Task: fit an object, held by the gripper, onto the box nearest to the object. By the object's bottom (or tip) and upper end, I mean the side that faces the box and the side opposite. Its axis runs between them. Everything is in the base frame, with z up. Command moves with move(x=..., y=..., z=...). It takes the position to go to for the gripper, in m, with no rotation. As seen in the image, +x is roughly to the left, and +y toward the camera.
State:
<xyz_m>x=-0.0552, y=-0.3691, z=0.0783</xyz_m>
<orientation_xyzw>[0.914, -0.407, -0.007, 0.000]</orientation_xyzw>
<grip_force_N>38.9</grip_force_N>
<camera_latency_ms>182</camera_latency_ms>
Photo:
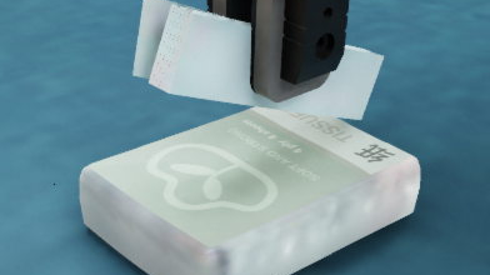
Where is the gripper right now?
x=-0.0552, y=-0.3691, z=0.0783

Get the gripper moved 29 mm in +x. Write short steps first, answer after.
Now at x=-0.0552, y=-0.3691, z=0.0783
Move by x=0.0290, y=0.0000, z=0.0000
x: -0.0552 + 0.0290 = -0.0262
y: -0.3691 + 0.0000 = -0.3691
z: 0.0783 + 0.0000 = 0.0783
So: move(x=-0.0262, y=-0.3691, z=0.0783)
